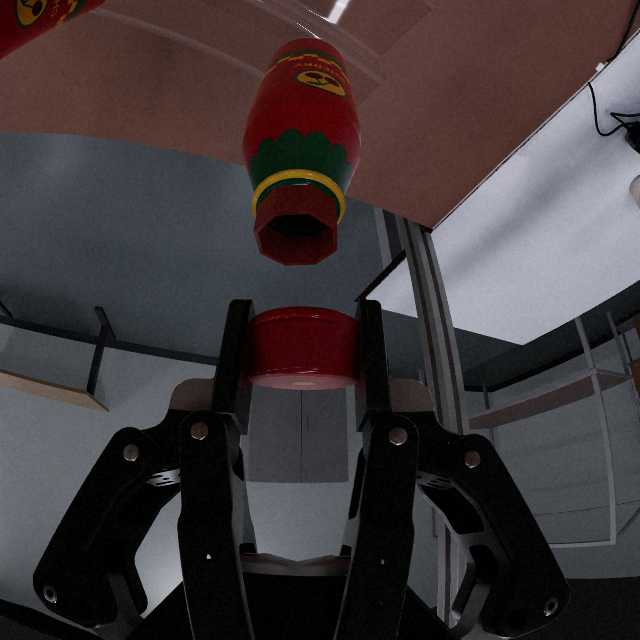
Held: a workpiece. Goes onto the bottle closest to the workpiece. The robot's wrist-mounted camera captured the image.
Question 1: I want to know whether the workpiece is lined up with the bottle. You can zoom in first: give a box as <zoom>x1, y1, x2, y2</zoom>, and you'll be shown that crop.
<zoom>130, 150, 420, 440</zoom>
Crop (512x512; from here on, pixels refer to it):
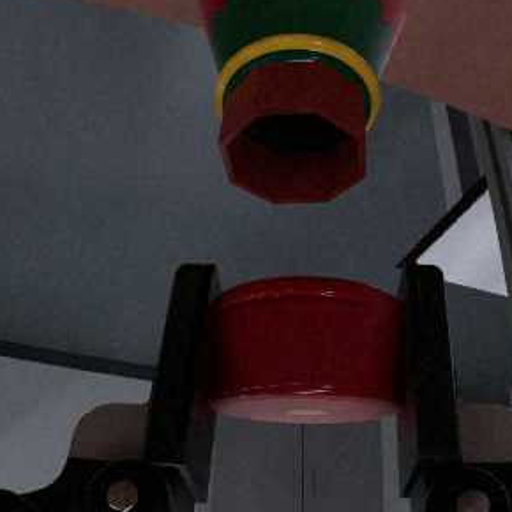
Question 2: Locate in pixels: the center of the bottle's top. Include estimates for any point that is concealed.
(294, 160)
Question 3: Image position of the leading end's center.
(308, 310)
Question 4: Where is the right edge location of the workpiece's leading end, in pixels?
(405, 312)
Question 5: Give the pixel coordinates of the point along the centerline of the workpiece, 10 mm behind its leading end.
(307, 363)
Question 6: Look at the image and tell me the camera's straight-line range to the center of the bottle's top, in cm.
11.4 cm
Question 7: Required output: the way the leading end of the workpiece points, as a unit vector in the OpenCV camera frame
[0.00, -0.94, 0.33]
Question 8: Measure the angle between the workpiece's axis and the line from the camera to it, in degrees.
72
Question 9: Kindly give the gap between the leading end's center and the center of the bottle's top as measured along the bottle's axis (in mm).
28.7
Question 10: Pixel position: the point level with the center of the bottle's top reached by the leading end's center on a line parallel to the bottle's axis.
(310, 186)
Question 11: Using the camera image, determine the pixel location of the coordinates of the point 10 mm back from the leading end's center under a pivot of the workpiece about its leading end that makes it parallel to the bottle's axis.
(307, 361)
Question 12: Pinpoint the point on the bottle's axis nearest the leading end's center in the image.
(289, 288)
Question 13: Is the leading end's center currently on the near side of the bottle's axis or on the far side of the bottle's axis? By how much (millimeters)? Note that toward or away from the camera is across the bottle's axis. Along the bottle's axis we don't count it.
8.3 mm to the far side
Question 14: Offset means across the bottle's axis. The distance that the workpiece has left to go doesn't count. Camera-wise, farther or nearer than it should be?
Farther
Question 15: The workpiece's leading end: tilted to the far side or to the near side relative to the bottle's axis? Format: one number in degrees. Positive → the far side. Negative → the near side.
-8
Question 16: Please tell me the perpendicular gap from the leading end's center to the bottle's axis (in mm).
9.0
